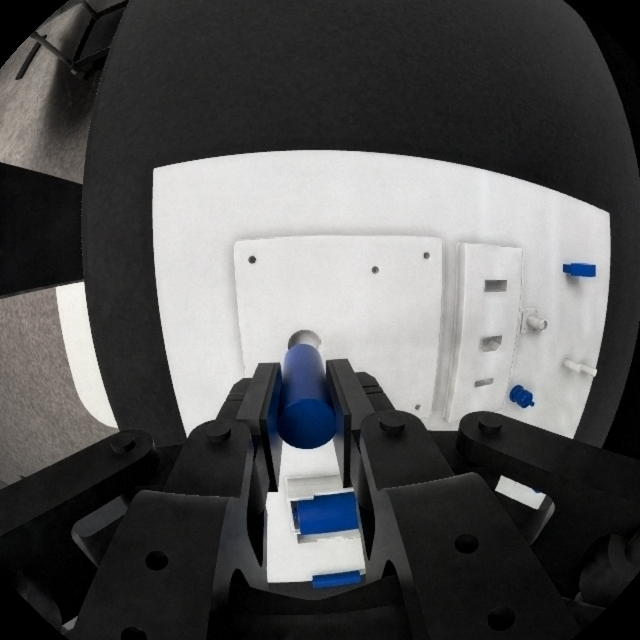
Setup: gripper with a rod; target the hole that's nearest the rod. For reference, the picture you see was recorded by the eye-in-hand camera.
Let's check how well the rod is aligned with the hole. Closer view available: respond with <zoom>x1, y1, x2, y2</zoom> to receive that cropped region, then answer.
<zoom>230, 280, 390, 440</zoom>
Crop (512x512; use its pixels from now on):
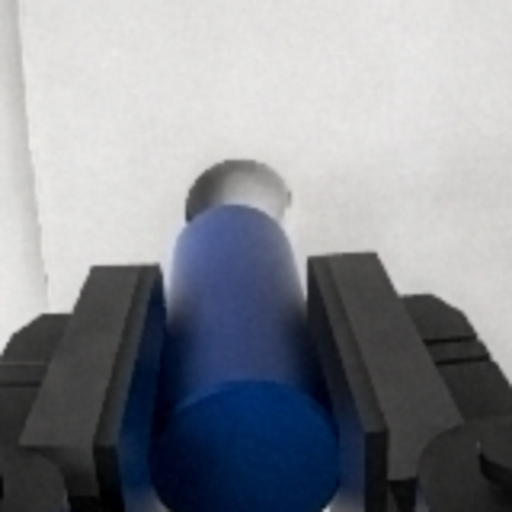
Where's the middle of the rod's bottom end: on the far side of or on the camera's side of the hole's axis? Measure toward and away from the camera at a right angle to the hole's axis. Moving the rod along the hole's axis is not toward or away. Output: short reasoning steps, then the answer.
Leading end at [232, 262], hole at [239, 211]
Gap along the axis ≈ 26.7 mm
Pushed straight in, it lands at [225, 202]
Its miss has a component of 11.6 px towards the camera
Scale that way ≈ 5.94 px/mm
Offset = 11.6 / 5.94 = 2.0 mm
Answer: Camera's side
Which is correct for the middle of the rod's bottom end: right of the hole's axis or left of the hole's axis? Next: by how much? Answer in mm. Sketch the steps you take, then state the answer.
Leading end at [232, 262], hole at [239, 211]
Gap along the axis ≈ 26.7 mm
Pushed straight in, it lands at [225, 202]
Its miss has a component of 12.6 px left
Scale that way ≈ 6.24 px/mm
Offset = 12.6 / 6.24 = 2.0 mm
Answer: Left, 2.0 mm
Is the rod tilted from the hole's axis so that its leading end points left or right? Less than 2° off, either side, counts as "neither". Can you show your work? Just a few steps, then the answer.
Leading end at [232, 262]
30 mm back along its center line: [239, 364]
If it were straight, that would be at [246, 368]
The difference has a component of 6.1 px left
At about 9.97 px/mm, that's 6.1 / 9.97 = 0.6 mm
Its rear end leans asin(0.6 / 30) = 1° that way, so its leading end points right
Answer: neither
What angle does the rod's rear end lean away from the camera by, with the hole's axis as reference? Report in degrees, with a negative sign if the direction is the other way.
-1
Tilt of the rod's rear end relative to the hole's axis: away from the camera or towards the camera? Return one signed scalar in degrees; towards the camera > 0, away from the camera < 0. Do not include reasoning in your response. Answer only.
1
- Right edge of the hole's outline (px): [293, 204]
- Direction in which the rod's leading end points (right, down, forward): [-0.08, -0.20, 0.98]
